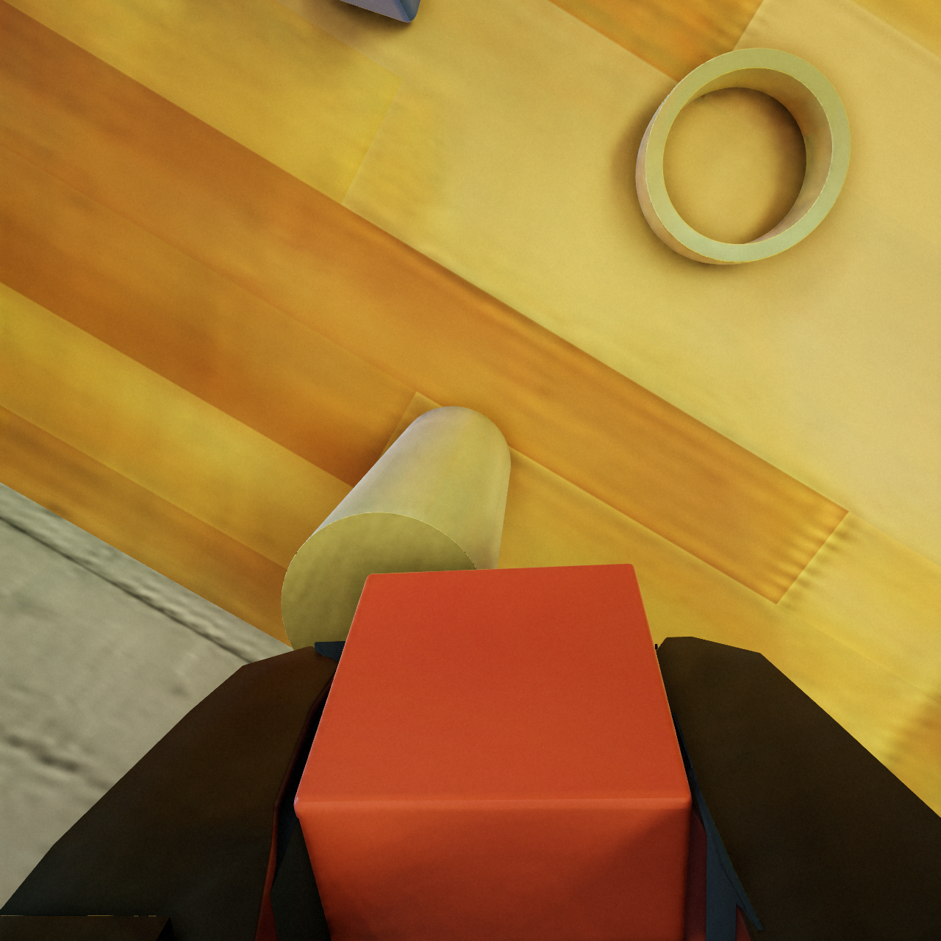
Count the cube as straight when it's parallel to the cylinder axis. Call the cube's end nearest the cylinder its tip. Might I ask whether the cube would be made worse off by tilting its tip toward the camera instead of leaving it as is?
Yes
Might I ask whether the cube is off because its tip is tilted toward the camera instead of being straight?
Yes
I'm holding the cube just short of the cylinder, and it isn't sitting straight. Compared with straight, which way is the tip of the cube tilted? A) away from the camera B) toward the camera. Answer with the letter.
B
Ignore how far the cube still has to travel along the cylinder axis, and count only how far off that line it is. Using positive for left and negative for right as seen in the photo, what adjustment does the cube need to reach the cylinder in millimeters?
+17.0 mm
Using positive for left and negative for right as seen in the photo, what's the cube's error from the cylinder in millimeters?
-17.0 mm
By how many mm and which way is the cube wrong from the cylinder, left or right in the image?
17.0 mm right
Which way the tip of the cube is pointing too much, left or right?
It points too much to the left.
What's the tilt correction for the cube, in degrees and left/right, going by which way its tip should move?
4° right
